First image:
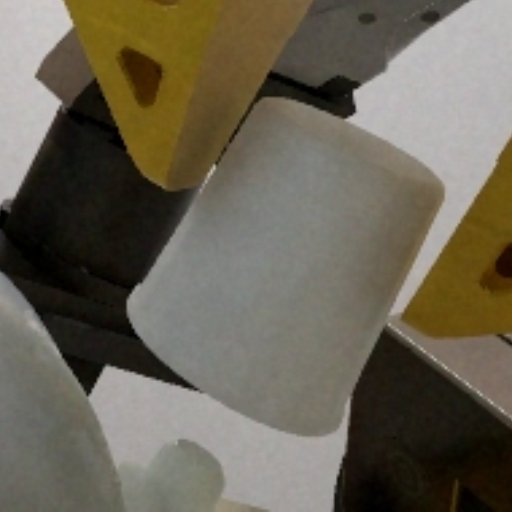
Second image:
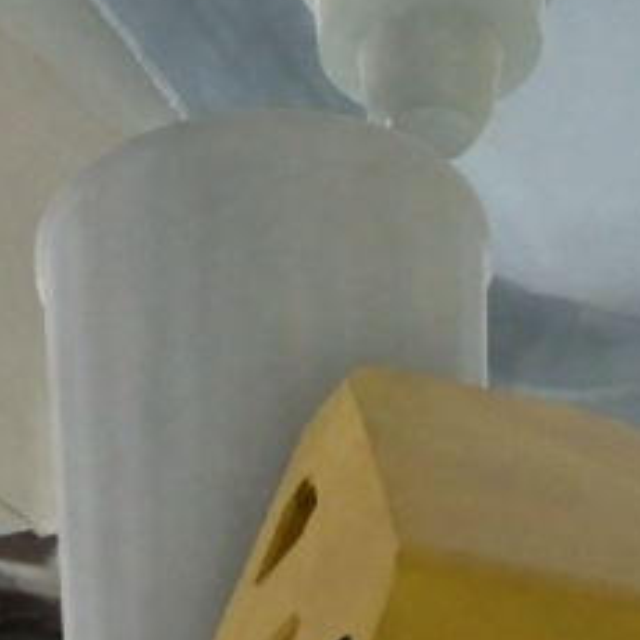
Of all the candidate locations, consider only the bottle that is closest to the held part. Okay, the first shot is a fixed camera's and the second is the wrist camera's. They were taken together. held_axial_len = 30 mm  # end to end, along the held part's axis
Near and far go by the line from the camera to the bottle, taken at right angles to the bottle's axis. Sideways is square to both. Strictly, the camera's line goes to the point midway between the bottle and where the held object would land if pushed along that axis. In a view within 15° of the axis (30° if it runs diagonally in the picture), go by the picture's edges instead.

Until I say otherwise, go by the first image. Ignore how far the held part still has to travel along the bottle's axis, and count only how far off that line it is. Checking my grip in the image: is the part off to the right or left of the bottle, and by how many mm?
Left, 1.9 mm

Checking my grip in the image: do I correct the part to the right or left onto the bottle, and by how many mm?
Right, 1.9 mm

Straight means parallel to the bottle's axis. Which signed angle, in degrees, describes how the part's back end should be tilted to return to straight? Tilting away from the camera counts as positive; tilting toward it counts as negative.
+3.9°

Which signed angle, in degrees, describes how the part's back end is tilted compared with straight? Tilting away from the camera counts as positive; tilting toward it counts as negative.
-3.9°

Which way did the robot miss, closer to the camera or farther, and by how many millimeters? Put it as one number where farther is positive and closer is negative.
+8.8 mm

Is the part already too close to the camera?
No
